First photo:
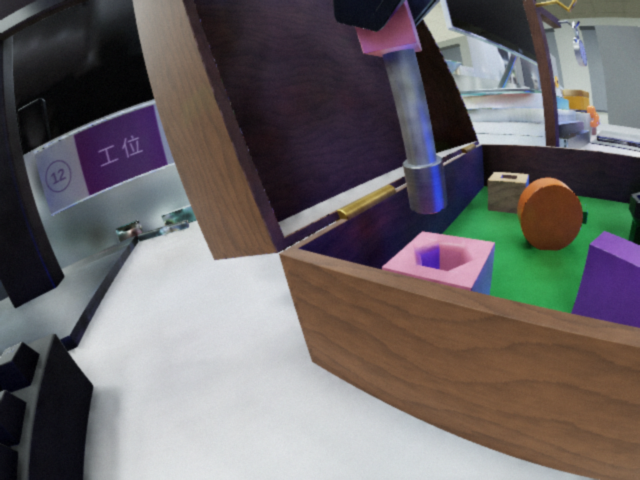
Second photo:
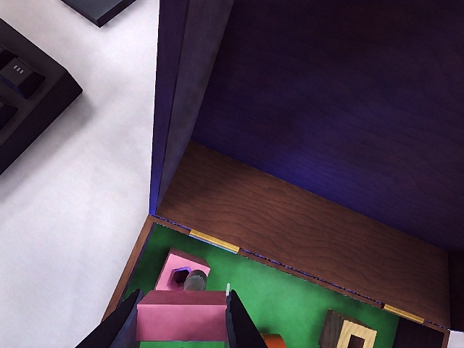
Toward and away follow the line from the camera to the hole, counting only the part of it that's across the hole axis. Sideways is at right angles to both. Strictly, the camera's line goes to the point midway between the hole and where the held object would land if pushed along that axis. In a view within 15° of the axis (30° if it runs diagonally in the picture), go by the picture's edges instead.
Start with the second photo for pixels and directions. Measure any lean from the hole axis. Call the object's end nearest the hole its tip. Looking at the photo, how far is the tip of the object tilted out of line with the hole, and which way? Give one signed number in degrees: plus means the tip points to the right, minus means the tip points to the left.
9°
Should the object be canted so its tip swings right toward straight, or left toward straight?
Left
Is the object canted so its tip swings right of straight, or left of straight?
Right
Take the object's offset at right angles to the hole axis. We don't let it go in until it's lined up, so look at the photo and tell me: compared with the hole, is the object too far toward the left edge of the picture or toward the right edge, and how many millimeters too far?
Toward the right edge, 7.8 mm
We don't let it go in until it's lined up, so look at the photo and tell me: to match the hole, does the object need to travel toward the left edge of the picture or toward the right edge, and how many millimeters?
Toward the left edge, 7.8 mm
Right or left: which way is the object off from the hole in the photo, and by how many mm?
Right, 7.8 mm
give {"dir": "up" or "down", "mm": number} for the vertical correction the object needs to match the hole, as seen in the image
{"dir": "down", "mm": 3.8}
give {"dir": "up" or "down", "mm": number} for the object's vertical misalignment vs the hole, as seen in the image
{"dir": "up", "mm": 3.8}
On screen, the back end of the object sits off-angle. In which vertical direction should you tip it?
Down
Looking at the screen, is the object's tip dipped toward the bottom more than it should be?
Yes
